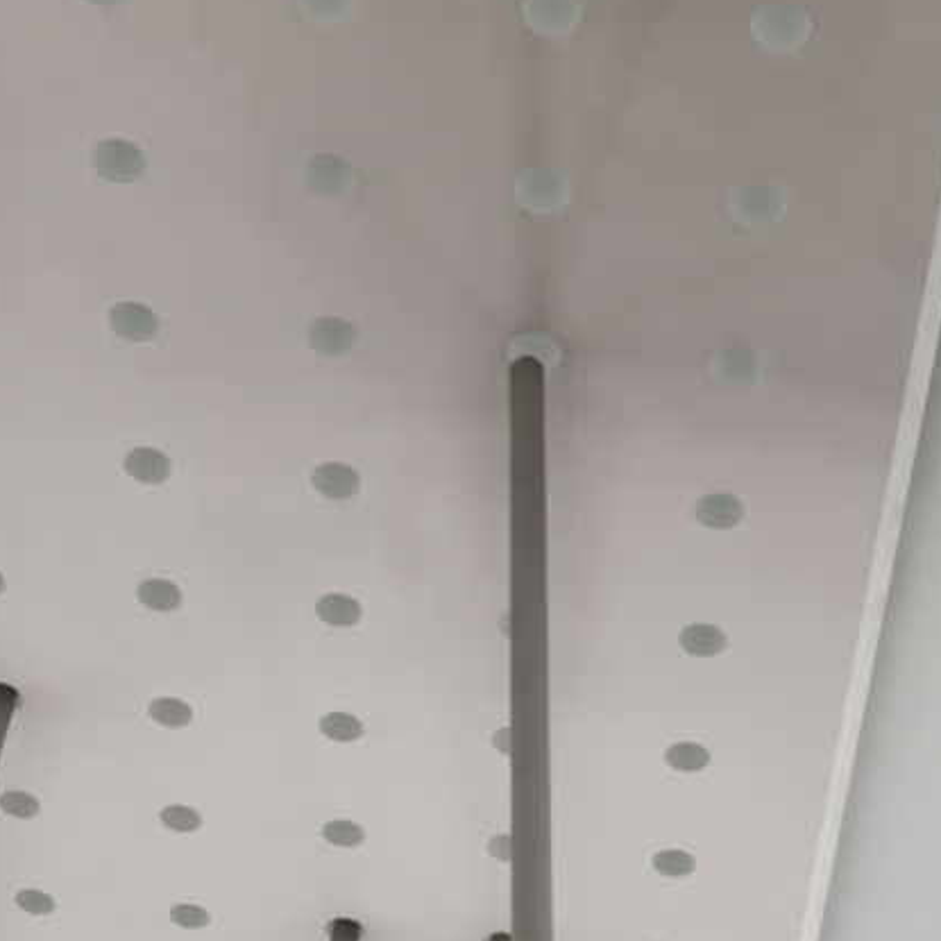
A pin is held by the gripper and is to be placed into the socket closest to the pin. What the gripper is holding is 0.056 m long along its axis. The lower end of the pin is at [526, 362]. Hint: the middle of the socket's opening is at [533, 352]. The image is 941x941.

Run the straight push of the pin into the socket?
Not yet. Swing the pin's rear end 6.1° left, pivoting on its leading end. Then guide it straight in.
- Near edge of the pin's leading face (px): [528, 348]
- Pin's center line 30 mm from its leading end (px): [531, 849]
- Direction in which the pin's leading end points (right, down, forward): [0.01, -0.77, 0.64]
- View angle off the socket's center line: 41.5°
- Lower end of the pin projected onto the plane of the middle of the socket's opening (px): [527, 351]
